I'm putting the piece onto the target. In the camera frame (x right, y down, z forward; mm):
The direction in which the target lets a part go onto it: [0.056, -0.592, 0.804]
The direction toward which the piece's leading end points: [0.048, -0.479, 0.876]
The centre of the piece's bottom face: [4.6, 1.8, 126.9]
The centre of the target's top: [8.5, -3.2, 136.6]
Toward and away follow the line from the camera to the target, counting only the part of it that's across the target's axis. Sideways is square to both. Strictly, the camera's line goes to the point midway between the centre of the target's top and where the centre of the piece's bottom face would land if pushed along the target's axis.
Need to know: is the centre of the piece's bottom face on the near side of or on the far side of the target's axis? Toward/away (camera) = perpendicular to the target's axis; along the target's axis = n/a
near side

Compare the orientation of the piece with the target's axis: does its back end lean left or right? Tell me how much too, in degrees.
right, 1°

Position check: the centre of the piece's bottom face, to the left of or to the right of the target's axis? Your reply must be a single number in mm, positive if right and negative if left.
-3

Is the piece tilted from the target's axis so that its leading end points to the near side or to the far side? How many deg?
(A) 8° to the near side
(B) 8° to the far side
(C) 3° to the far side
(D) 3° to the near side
B
